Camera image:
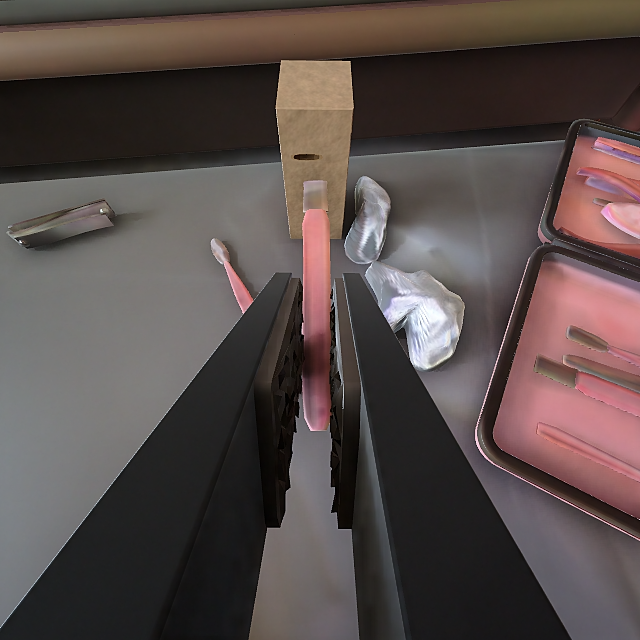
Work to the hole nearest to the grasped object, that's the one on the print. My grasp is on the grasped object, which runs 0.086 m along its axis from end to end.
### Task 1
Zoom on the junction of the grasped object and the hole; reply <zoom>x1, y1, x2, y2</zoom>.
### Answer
<zoom>250, 150, 380, 280</zoom>
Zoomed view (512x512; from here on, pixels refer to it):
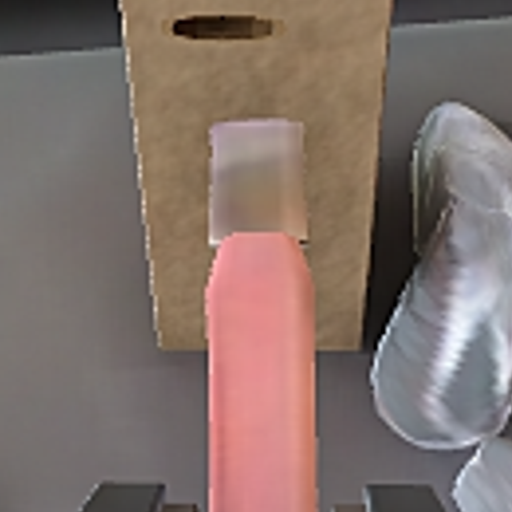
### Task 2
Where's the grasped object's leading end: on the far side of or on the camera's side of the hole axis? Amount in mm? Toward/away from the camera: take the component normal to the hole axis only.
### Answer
far side, 1.6 mm
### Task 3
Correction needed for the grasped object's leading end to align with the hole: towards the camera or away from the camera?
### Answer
towards
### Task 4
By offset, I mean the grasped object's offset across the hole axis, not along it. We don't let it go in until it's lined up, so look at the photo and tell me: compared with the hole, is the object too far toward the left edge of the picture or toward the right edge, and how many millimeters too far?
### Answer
Toward the right edge, 3.4 mm
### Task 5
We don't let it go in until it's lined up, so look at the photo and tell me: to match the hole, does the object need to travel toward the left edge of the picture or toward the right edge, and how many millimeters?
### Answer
Toward the left edge, 3.4 mm
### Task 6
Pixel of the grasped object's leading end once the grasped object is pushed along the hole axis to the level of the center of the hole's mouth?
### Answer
[258, 44]
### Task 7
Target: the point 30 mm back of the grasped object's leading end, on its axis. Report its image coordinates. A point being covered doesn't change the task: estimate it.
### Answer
[260, 382]
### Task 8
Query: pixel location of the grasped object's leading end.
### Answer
[257, 126]
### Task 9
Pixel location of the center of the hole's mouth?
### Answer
[223, 28]
